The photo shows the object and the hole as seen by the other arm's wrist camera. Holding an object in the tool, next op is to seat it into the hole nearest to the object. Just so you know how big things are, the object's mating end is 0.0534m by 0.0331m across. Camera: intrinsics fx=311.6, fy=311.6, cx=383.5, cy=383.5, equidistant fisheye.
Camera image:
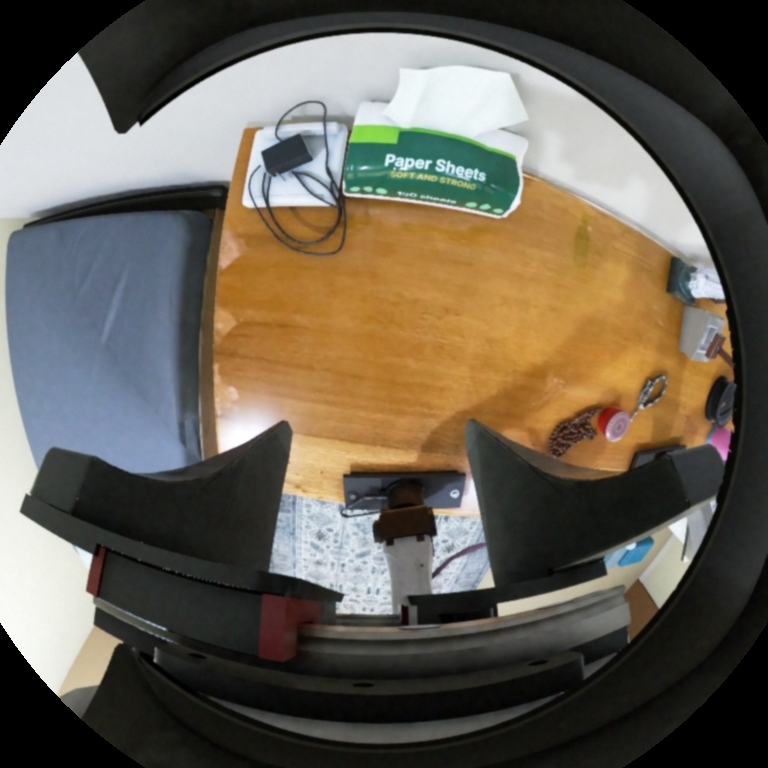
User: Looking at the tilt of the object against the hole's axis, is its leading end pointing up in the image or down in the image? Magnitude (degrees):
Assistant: 2.1° up
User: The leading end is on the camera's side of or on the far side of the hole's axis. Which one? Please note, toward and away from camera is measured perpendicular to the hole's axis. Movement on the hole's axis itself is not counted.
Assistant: Camera's side
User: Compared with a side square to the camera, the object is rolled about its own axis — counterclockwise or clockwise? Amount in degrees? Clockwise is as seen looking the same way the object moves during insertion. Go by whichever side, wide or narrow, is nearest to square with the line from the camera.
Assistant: 16.0° counterclockwise
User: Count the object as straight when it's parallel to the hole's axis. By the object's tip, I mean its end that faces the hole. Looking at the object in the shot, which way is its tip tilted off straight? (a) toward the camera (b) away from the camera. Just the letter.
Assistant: a
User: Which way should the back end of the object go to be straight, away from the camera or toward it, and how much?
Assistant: Toward the camera, 4.4 degrees.
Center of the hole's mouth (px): [707, 339]
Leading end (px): [713, 344]
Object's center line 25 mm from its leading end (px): [721, 352]
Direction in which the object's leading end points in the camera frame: [-0.03, -0.66, 0.75]
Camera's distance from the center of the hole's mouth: 75.8 cm
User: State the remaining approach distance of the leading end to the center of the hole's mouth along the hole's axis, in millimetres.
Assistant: Unclear at this size: probably 0 to 73 mm. A closer look would settle it.
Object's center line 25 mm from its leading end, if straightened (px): [721, 351]
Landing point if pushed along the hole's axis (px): [705, 337]
